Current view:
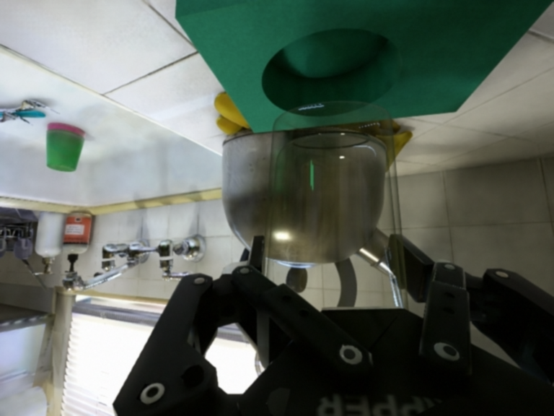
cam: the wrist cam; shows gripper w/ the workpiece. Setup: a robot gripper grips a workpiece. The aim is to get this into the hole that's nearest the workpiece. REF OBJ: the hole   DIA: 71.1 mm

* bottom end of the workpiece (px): (329, 118)
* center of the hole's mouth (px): (328, 83)
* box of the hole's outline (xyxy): [261, 28, 402, 116]
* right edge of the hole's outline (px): (400, 73)
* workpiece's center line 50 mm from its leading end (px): (330, 208)
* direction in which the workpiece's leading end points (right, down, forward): [-0.01, -1.00, -0.04]
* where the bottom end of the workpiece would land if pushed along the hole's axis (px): (328, 94)
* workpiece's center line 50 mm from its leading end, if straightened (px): (333, 207)

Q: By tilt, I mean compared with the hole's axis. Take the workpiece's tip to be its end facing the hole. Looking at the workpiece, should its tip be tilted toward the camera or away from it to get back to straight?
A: away

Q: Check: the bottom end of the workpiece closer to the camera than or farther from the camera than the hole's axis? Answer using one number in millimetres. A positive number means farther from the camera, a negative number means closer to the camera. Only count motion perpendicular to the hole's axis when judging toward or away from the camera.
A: 9.9
